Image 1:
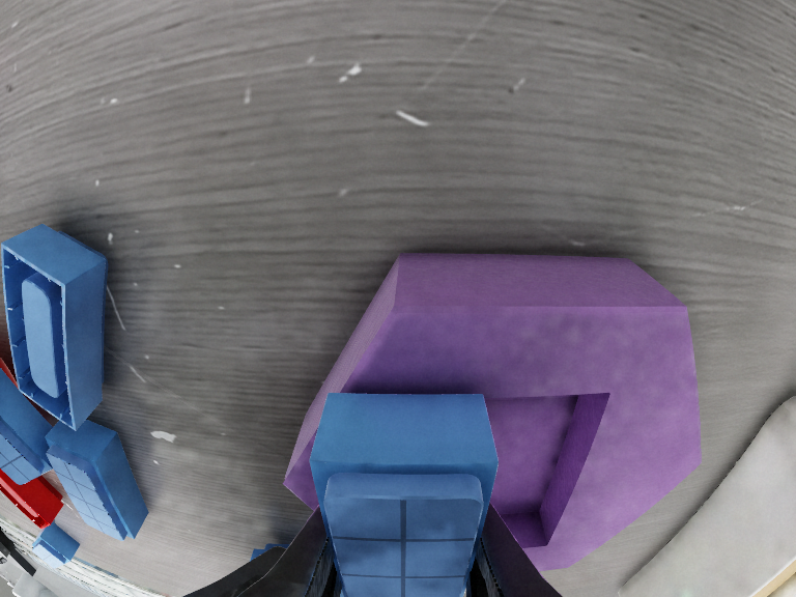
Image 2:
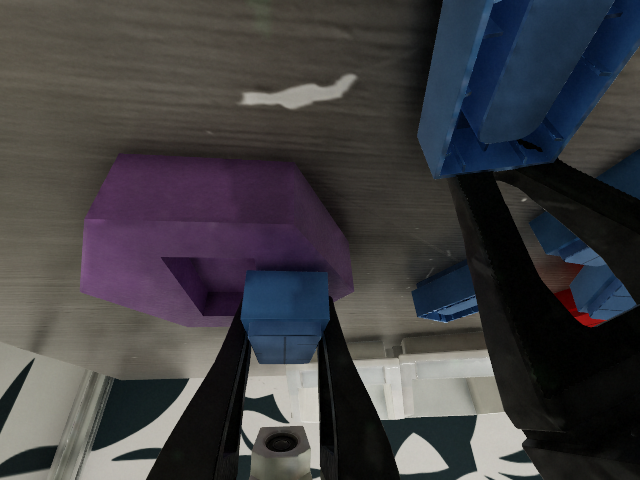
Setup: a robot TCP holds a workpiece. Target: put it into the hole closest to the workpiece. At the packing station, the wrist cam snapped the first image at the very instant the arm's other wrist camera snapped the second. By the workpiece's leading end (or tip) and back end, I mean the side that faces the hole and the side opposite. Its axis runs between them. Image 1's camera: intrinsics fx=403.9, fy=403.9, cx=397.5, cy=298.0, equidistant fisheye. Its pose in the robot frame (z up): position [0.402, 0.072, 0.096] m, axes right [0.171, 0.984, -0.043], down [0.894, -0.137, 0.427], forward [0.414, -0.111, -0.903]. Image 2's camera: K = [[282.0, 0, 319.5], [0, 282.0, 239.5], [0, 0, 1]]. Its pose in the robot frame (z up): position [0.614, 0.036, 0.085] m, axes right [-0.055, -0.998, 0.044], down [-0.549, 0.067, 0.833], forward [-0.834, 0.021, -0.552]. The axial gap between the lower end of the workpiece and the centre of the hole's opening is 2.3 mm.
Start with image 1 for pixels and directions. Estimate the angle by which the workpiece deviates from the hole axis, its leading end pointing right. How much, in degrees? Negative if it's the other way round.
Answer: -1
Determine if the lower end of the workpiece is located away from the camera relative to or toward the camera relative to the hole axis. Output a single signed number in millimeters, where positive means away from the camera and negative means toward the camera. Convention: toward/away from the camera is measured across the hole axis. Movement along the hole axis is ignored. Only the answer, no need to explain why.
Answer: -8.0
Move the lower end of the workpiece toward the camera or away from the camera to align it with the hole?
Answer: Away
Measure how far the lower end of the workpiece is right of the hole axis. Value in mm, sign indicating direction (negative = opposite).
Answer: -28.5
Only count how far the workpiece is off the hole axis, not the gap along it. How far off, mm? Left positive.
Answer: 28.5 mm
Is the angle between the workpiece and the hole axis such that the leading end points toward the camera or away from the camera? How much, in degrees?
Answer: 1° away
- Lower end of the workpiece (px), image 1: (404, 491)
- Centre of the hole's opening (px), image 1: (516, 490)
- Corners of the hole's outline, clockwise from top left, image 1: (464, 398), (610, 392), (547, 545), (444, 552)
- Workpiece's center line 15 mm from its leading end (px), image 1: (403, 541)
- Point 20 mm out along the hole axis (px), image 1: (529, 554)
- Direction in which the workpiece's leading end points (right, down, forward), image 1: [0.03, -0.41, 0.91]
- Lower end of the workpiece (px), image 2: (286, 300)
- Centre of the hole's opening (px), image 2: (223, 292)
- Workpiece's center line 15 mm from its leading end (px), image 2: (285, 331)
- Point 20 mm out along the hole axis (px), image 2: (217, 336)
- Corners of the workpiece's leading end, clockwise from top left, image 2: (246, 269), (327, 271), (313, 320), (258, 319)
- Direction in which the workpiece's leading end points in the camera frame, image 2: [-0.03, -0.84, 0.54]
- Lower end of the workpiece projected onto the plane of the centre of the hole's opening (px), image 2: (286, 295)
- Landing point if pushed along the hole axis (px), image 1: (405, 485)
